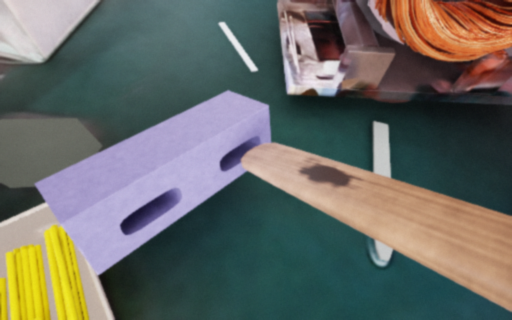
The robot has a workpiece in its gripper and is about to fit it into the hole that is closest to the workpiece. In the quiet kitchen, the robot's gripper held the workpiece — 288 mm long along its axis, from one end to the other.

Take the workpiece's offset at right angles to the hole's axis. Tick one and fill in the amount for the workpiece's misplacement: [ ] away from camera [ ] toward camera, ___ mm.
Toward camera, 3 mm
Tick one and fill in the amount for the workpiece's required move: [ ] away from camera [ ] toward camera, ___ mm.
Away from camera, 3 mm
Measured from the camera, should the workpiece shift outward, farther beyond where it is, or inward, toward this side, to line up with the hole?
Outward
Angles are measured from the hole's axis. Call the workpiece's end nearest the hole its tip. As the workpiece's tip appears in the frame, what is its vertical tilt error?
Tip tilted down
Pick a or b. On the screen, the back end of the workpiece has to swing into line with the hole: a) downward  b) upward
a
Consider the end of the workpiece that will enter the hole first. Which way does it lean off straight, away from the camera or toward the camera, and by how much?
Away from the camera, 4°
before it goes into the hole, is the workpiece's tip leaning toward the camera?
no
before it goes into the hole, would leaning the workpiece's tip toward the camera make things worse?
no
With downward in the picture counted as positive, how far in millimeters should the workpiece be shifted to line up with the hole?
+3 mm
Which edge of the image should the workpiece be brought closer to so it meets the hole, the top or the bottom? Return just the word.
bottom
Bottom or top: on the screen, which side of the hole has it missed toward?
top
